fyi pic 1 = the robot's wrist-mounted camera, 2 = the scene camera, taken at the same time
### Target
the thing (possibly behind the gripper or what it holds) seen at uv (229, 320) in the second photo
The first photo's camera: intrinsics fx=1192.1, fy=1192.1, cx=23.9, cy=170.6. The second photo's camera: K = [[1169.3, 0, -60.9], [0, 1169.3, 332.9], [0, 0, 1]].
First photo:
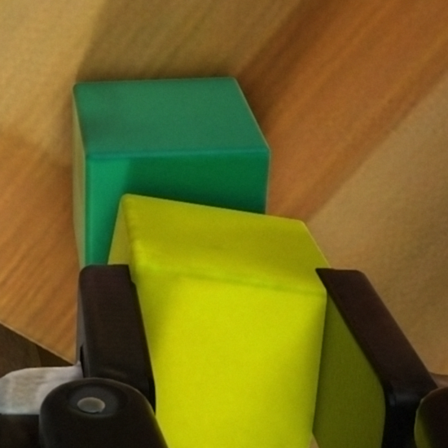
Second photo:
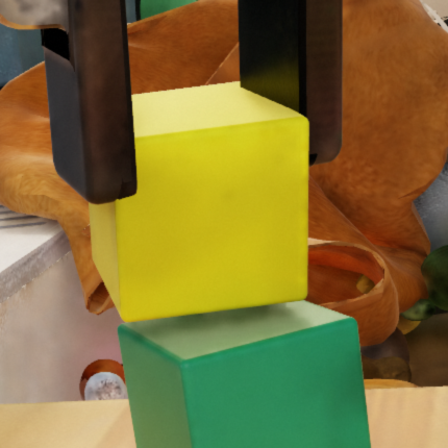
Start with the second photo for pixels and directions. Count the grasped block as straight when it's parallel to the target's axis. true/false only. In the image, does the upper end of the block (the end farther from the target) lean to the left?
false

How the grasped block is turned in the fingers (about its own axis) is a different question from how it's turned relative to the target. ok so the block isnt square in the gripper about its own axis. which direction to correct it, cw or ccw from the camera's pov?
ccw

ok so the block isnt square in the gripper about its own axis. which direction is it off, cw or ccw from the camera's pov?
cw

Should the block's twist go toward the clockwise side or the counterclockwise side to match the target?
counterclockwise

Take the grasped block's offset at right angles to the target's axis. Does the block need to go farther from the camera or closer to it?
Closer to the camera, by 6 mm.

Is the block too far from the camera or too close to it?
Too far from the camera, by 6 mm.

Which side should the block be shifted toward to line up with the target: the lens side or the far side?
the lens side

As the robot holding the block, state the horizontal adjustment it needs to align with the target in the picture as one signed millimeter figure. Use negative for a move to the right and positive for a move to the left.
-5 mm

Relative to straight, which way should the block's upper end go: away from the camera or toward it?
Its upper end should go away from the camera.

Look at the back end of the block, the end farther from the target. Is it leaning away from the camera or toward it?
Toward it
